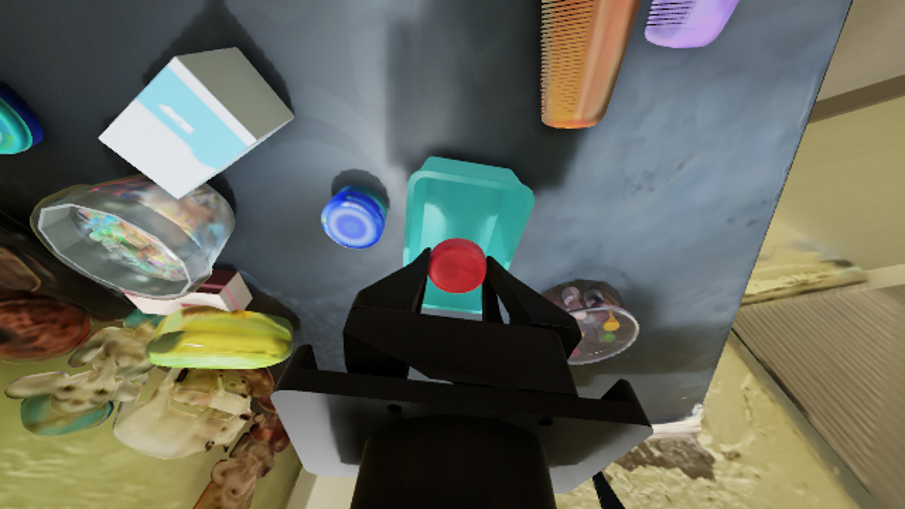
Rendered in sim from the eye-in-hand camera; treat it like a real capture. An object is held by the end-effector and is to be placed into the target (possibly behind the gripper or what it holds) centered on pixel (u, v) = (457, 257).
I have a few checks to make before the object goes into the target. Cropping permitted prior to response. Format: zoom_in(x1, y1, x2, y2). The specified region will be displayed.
zoom_in(340, 90, 610, 360)
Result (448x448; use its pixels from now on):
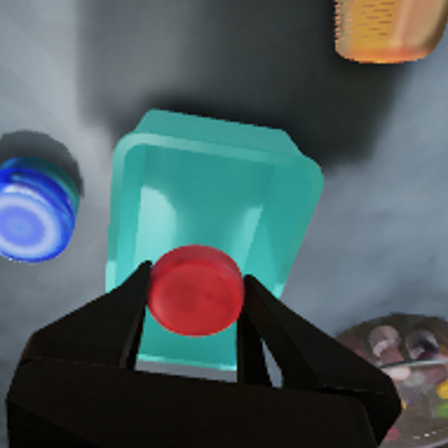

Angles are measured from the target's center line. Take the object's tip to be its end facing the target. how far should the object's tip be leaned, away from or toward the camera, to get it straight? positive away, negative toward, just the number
-6.5°

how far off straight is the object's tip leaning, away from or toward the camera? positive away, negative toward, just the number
+6.5°

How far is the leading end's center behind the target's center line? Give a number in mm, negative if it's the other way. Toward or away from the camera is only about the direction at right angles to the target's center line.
-0.6

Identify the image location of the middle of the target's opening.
(196, 276)

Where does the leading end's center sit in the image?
(195, 284)

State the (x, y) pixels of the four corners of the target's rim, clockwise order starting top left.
(125, 139), (318, 171), (243, 367), (109, 350)

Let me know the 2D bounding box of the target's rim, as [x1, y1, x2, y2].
[109, 139, 318, 367]

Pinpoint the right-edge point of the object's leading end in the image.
(243, 286)

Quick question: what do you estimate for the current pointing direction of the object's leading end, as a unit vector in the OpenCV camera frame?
[0.02, -0.57, 0.82]

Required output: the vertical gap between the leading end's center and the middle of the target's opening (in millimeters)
5.5 mm

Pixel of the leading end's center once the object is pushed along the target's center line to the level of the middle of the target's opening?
(195, 274)

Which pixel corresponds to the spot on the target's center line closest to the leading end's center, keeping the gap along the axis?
(196, 286)
